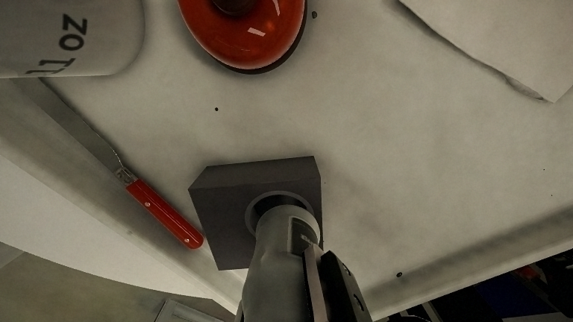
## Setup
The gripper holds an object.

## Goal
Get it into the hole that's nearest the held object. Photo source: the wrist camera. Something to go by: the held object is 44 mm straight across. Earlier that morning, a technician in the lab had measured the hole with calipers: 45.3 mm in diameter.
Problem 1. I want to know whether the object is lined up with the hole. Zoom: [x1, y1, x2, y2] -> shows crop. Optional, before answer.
[190, 132, 380, 322]
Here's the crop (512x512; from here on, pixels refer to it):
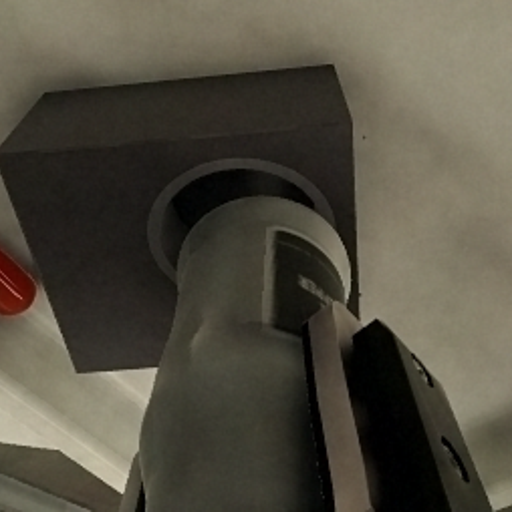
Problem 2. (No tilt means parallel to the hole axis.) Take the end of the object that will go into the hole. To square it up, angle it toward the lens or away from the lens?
Toward the lens
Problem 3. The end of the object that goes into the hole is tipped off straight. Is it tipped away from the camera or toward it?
away
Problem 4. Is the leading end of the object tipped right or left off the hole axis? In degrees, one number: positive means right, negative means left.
3
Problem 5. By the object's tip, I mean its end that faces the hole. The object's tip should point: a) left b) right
a
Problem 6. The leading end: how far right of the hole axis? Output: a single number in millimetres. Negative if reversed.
5.9
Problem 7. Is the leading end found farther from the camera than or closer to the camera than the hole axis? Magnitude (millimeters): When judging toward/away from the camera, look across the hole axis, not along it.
farther, 1.6 mm
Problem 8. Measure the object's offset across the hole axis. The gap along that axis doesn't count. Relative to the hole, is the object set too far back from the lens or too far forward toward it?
Too far back from the lens, 1.6 mm.
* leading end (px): [263, 272]
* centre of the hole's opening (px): [241, 237]
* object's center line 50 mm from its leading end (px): [253, 450]
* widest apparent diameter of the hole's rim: 164 px
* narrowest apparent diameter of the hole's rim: 127 px
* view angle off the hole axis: 42 degrees
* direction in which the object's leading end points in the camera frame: [0.04, -0.22, 0.97]
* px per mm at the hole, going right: 3.6
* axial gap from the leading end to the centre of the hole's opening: 11.4 mm
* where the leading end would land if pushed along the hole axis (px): [263, 241]
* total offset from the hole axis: 6.1 mm
